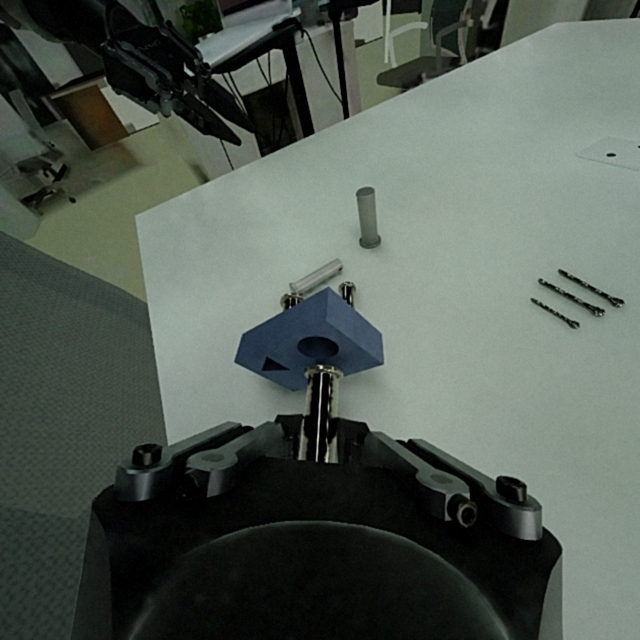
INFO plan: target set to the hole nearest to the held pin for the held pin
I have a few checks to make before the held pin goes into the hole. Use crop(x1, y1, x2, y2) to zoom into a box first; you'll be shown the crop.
crop(220, 280, 430, 490)
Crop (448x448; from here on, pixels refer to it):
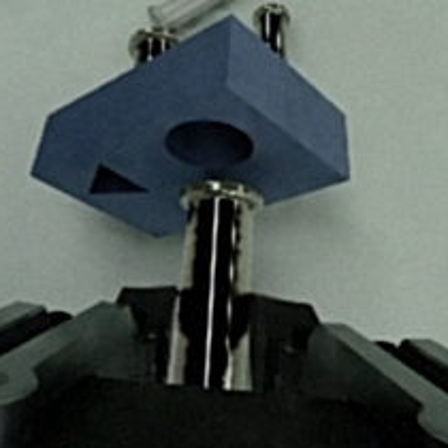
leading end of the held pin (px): (221, 194)
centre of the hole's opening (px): (208, 145)
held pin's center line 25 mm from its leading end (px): (215, 277)
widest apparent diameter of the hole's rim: 90 px
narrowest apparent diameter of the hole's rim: 47 px
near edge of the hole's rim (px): (210, 120)
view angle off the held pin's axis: 71°
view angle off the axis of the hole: 58°
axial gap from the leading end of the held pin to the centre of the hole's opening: 9 mm
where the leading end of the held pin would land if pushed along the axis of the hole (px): (223, 168)
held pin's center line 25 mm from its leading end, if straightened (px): (215, 273)
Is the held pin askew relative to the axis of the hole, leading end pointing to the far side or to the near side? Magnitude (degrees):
near side, 8°
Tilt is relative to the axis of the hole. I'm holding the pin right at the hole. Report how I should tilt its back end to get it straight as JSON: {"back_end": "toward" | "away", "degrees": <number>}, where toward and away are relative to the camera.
{"back_end": "toward", "degrees": 8}
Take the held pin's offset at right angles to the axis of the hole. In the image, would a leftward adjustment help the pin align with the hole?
Yes
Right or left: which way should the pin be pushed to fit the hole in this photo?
It should be pushed to the left.
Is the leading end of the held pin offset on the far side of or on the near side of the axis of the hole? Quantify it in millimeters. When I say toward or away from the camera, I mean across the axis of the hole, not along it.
far side, 13 mm
